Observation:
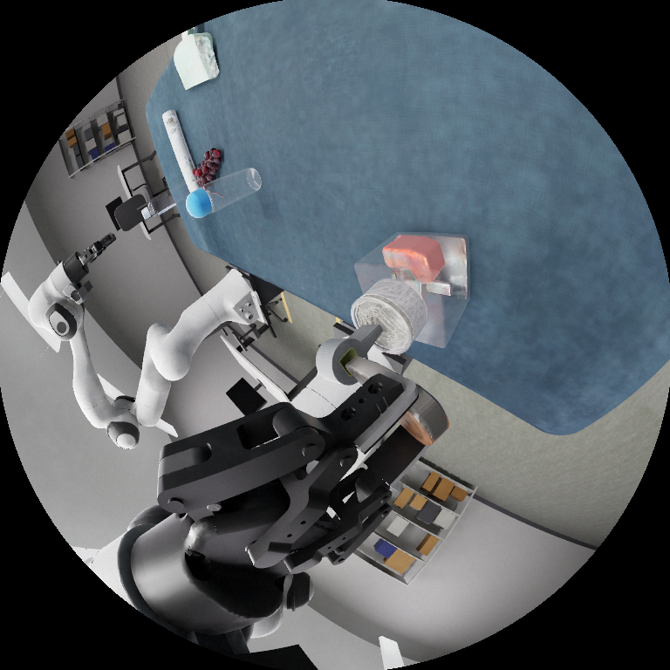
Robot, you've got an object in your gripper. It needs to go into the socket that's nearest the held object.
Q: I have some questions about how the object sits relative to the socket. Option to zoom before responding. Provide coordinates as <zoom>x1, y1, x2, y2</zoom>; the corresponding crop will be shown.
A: <zoom>310, 310, 410, 410</zoom>
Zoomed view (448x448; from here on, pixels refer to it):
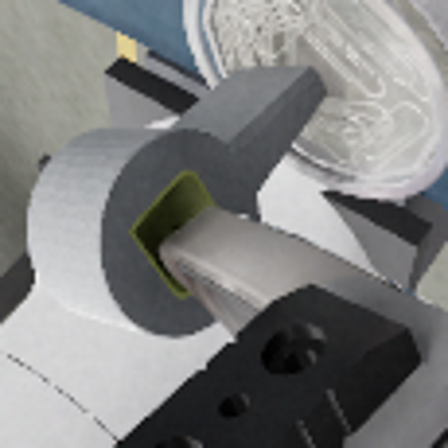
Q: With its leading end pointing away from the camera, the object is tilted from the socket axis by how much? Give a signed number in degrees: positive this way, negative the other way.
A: +5
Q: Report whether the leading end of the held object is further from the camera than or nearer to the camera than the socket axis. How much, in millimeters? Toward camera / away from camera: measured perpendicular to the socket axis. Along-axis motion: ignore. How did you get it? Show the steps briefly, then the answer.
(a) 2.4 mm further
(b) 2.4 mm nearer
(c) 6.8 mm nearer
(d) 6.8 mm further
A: Leading end at (187, 233), socket at (185, 235)
Gap along the axis ≈ 3.4 mm
Pushed straight in, it lands at (174, 231)
Its miss has a component of 10.9 px nearer to the camera
Scale that way ≈ 4.61 px/mm
Offset = 10.9 / 4.61 = 2.4 mm
Answer: b
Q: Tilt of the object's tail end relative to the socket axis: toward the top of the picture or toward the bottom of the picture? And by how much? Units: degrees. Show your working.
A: Leading end at (187, 233)
20 mm back along its center line: (252, 284)
If it were straight, that would be at (272, 245)
The difference has a component of 41.1 px toward the bottom of the picture
At about 6.67 px/mm, that's 41.1 / 6.67 = 6.2 mm
Its tail end leans asin(6.2 / 20) = 18° that way, so its leading end points toward the top of the picture
Answer: Down, 18°
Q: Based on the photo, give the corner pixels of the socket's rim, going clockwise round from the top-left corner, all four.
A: (189, 169), (234, 239), (181, 300), (132, 230)
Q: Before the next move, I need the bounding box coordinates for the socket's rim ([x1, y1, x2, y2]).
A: [132, 169, 234, 300]
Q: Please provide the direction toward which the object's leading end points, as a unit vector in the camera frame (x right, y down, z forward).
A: [-0.43, -0.29, 0.86]
